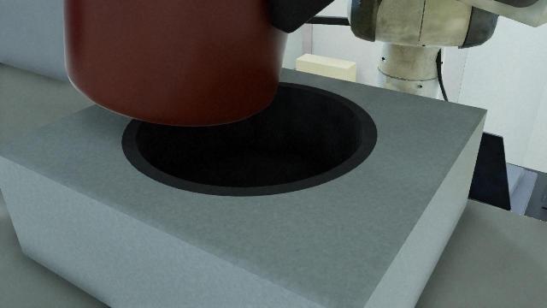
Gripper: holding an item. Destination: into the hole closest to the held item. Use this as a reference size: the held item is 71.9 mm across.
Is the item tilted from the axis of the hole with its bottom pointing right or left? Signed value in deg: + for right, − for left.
-11

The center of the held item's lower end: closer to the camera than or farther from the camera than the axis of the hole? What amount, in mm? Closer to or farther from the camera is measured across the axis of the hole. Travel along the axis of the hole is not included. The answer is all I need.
23 mm farther

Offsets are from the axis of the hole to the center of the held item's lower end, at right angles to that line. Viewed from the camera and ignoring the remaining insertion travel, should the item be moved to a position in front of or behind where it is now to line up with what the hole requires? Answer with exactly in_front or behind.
in_front

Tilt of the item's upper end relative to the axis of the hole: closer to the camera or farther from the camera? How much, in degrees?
3° closer

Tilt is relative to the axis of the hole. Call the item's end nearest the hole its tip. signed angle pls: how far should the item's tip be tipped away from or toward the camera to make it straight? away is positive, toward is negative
-3°
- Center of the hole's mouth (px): (250, 125)
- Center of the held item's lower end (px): (175, 81)
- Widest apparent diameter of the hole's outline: 227 px
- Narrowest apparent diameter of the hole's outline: 102 px
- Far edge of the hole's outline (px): (241, 85)
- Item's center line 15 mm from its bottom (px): (179, 40)
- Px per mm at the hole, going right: 3.0
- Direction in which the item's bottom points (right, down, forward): [-0.18, 0.84, 0.51]
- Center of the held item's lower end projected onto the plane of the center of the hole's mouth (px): (178, 102)
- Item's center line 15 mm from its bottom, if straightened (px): (170, 39)
